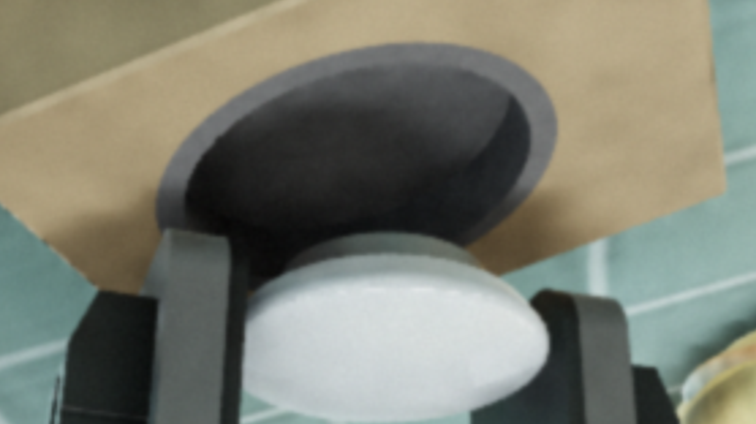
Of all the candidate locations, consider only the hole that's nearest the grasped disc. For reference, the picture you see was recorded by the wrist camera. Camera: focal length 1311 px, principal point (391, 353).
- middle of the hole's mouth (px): (360, 183)
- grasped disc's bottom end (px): (383, 284)
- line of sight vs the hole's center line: 56°
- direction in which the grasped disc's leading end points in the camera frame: [-0.02, -0.91, 0.42]

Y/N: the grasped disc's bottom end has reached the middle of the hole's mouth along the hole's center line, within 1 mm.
no
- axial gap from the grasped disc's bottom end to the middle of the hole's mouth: 7.5 mm
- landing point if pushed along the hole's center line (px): (364, 218)
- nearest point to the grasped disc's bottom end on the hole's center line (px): (380, 252)

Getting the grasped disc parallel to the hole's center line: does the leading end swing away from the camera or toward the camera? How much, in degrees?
0°

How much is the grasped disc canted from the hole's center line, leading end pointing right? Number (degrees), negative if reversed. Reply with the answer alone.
13

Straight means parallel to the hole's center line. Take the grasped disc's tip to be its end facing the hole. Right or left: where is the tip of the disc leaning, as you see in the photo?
right

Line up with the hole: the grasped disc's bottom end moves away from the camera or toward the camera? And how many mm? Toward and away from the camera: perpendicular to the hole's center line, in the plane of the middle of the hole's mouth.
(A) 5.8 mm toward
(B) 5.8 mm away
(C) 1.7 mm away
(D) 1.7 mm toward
A

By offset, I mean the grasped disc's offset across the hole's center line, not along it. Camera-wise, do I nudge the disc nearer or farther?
nearer
